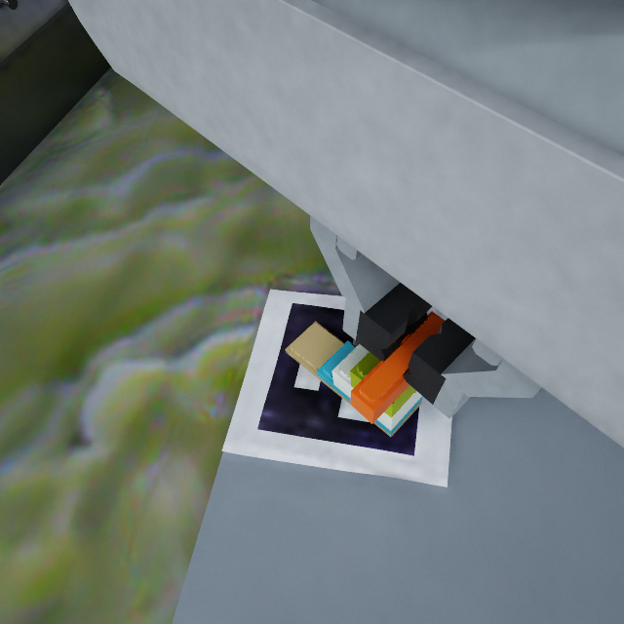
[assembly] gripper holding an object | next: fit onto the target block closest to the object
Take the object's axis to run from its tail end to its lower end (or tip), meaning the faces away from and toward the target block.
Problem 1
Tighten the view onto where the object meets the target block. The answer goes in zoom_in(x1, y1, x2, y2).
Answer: zoom_in(330, 290, 480, 440)
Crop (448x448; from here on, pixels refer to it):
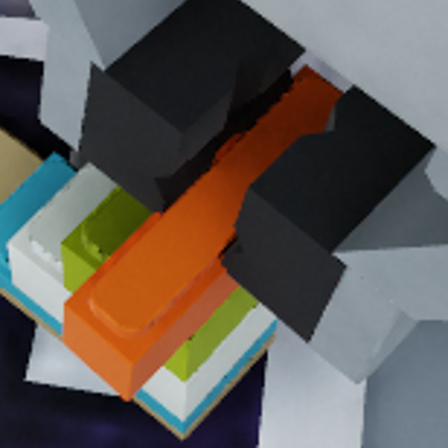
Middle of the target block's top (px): (176, 226)
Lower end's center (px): (213, 251)
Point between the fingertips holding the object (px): (245, 207)
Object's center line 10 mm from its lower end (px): (223, 204)
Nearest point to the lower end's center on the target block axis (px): (177, 203)
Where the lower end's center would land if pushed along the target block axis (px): (211, 273)

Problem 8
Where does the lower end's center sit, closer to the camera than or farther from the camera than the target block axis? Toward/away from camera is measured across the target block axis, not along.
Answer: Closer

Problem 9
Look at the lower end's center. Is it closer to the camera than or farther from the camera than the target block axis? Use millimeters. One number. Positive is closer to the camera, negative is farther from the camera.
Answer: 5

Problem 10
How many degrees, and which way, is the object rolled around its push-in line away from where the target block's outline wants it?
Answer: 2° clockwise.

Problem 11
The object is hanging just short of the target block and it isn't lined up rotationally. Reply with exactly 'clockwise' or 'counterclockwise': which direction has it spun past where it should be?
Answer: clockwise

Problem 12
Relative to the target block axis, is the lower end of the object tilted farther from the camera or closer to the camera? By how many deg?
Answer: 4° farther

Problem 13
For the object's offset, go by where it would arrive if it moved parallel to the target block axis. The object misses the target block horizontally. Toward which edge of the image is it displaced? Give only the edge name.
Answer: right

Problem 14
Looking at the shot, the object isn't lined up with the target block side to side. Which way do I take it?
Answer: Left

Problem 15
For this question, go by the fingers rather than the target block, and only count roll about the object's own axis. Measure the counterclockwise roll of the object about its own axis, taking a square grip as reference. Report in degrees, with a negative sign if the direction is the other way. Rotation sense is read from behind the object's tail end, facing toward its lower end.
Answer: 0
